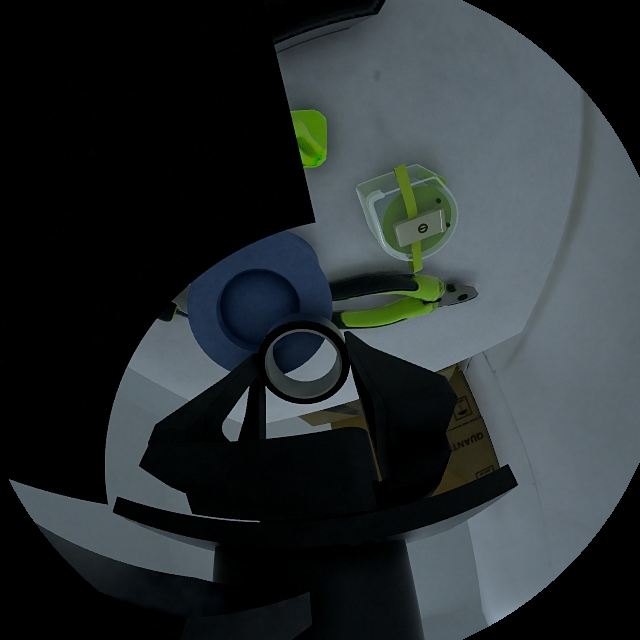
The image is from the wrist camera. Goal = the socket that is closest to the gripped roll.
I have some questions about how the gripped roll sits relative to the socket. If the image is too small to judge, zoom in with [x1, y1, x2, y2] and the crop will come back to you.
[180, 200, 430, 450]
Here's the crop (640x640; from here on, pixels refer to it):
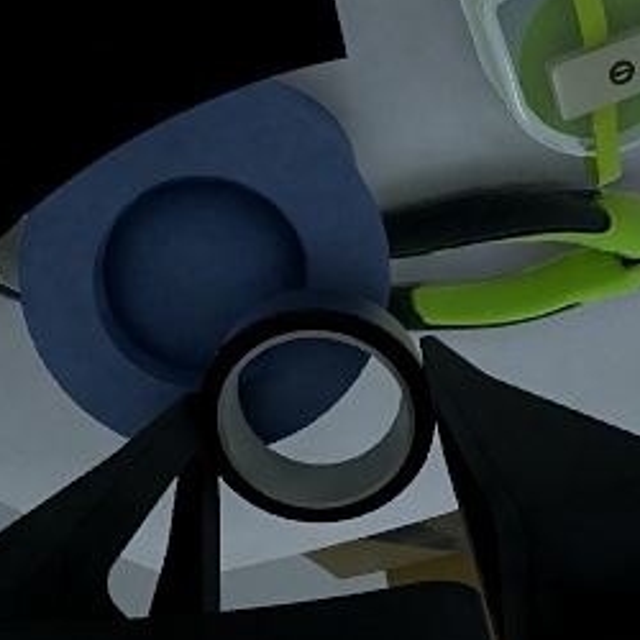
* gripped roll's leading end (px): (318, 392)
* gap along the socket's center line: 7 mm
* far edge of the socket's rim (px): (209, 389)
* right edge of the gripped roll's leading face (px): (425, 390)
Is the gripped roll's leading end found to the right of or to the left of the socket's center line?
right
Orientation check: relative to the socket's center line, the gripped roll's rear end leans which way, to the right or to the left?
left
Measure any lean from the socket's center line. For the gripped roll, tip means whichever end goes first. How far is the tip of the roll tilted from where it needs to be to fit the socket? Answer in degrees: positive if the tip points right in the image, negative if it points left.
+9°
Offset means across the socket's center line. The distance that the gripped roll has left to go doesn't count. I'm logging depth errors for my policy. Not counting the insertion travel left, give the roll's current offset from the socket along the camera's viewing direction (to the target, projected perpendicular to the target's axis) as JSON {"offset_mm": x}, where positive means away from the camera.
{"offset_mm": 26}
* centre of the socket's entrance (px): (200, 287)
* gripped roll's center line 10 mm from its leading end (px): (317, 409)
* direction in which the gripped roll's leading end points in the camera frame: [-0.02, -0.26, 0.97]
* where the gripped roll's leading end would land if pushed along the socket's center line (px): (315, 381)
